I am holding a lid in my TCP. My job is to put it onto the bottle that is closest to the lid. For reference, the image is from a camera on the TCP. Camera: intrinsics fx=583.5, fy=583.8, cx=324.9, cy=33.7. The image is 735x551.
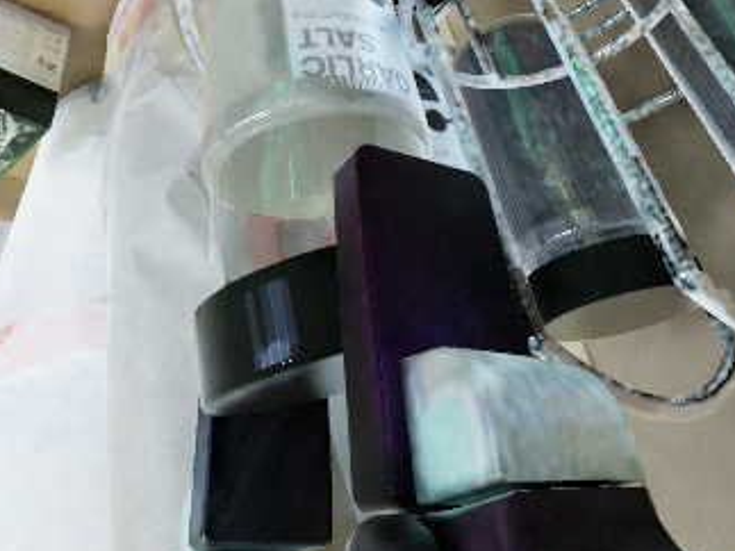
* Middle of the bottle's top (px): [319, 174]
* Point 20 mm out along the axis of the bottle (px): [333, 285]
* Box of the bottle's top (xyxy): [202, 106, 432, 224]
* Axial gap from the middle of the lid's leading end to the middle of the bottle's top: 20.5 mm
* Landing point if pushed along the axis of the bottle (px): [320, 173]
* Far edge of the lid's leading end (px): [338, 317]
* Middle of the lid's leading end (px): [335, 287]
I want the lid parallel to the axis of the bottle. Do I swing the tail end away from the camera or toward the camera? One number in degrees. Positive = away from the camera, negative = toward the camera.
-5
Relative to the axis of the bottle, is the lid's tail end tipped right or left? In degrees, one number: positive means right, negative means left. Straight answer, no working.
6
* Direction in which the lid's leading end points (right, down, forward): [-0.23, -0.77, 0.59]
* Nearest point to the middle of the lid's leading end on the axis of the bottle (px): [334, 288]
